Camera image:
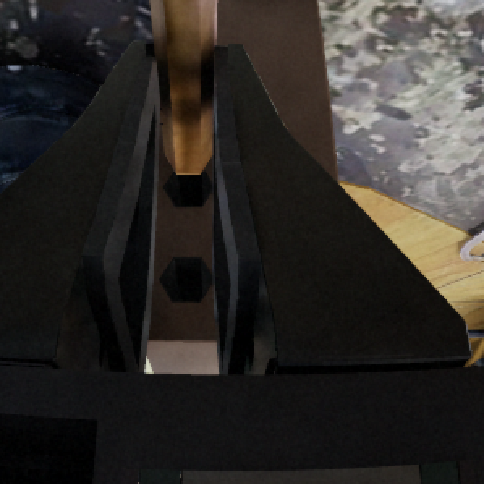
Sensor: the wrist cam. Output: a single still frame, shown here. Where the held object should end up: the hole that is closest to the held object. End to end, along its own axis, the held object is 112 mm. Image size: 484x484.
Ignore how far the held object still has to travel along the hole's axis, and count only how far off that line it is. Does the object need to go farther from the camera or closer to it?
Closer to the camera, by 2.4 mm.

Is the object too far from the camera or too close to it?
Too far from the camera, by 2.4 mm.

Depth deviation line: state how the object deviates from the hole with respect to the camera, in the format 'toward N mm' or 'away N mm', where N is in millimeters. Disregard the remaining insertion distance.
away 2.4 mm

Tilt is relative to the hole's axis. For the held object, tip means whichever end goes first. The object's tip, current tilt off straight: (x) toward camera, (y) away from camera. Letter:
y

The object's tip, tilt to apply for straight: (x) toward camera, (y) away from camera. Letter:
x
